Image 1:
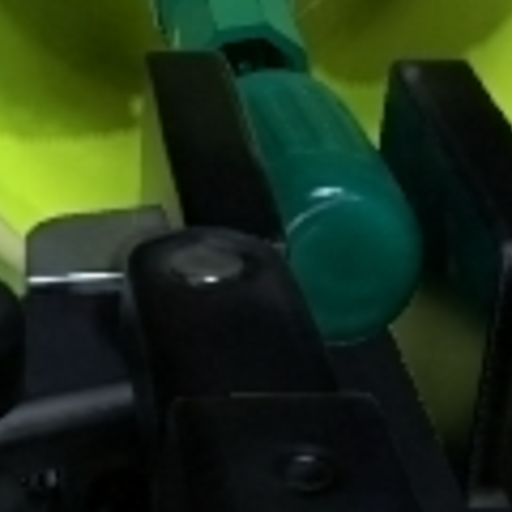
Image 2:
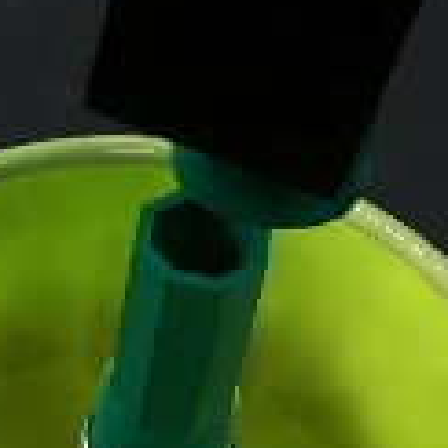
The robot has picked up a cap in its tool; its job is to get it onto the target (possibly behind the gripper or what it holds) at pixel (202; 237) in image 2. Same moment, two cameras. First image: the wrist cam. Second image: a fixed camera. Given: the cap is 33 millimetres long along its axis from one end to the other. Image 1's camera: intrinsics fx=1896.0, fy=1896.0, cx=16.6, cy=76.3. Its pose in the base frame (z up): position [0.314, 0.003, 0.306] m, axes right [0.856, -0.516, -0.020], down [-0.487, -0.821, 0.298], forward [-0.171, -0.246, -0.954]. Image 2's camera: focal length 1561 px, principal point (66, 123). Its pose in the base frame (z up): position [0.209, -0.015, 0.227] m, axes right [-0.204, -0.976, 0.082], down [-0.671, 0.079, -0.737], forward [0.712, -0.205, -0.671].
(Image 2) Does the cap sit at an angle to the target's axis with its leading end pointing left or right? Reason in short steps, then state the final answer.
Leading end at (269, 166)
10 mm back along its center line: (282, 75)
If it were straight, that would be at (289, 80)
The difference has a component of 8.6 px left
At about 12.14 px/mm, that's 8.6 / 12.14 = 0.7 mm
Its back end leans asin(0.7 / 10) = 4° that way, so its leading end points right
So: right

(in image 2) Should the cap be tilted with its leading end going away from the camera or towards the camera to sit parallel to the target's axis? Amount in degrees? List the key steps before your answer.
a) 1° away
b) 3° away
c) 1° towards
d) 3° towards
If it were straight, the cap would be seen about 48° from end-on
It's seen about 51° from end-on
Its back end leans 51 - 48 = 3° away from the camera, so its leading end points towards the camera
So: b
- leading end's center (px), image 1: (271, 157)
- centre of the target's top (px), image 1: (248, 84)
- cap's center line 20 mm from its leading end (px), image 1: (307, 220)
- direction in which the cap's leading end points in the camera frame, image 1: [-0.03, -0.22, 0.97]
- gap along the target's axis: 9.6 mm
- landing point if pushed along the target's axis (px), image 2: (251, 241)
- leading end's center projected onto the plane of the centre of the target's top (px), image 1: (260, 125)

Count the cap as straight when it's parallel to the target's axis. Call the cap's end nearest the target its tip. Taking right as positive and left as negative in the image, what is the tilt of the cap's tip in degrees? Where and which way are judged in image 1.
-4°
